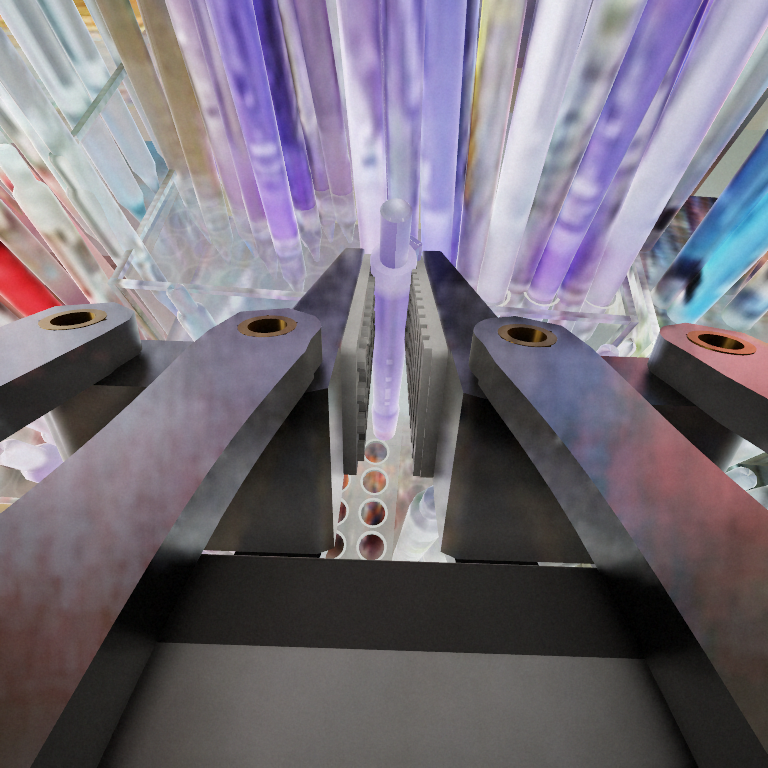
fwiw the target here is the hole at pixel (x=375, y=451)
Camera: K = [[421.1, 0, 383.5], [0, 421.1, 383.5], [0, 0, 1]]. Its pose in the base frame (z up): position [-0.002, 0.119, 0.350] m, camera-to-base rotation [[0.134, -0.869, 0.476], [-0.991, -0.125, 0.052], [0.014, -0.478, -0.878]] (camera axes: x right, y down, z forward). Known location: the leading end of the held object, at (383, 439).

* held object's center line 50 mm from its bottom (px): (385, 402)
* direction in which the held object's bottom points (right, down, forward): [-0.02, 0.41, 0.91]
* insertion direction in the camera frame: [-0.01, 0.48, 0.88]
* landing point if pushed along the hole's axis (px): (383, 443)
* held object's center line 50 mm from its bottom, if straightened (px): (385, 394)
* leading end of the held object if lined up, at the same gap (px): (375, 448)

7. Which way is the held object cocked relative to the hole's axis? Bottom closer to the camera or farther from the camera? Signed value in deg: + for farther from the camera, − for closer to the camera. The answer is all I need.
4

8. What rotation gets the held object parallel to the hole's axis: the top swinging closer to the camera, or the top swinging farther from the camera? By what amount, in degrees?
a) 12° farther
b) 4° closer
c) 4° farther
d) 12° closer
c

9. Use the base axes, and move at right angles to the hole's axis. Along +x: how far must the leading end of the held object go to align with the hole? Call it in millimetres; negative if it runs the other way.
-5.0

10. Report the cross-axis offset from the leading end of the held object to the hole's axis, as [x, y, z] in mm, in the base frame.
[-5.0, 3.3, 0.0]

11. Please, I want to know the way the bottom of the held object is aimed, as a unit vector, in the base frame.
[0.07, 0.01, -1.00]

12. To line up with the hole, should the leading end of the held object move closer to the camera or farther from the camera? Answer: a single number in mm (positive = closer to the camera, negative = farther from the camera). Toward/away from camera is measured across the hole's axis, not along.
4.5

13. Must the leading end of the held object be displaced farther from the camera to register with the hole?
no
